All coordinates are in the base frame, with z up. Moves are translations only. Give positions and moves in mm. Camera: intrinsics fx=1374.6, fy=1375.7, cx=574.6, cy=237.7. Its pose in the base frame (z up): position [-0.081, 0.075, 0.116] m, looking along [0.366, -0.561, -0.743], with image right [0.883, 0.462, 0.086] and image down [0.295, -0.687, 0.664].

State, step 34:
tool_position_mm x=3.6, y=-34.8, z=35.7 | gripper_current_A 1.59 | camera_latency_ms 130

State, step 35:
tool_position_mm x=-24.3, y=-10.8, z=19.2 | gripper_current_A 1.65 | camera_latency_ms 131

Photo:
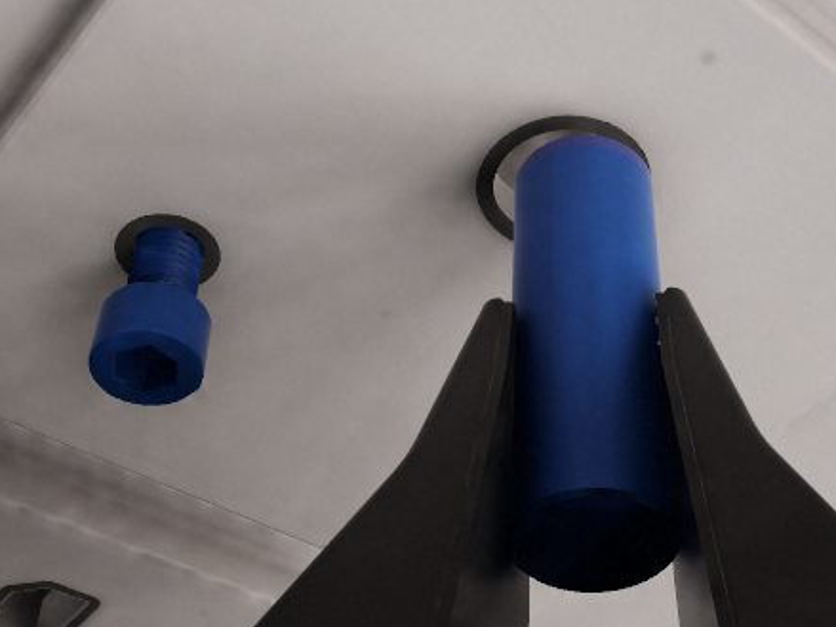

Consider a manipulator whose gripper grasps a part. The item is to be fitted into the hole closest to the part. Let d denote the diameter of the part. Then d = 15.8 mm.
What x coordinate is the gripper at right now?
-24.3 mm

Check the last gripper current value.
1.65 A
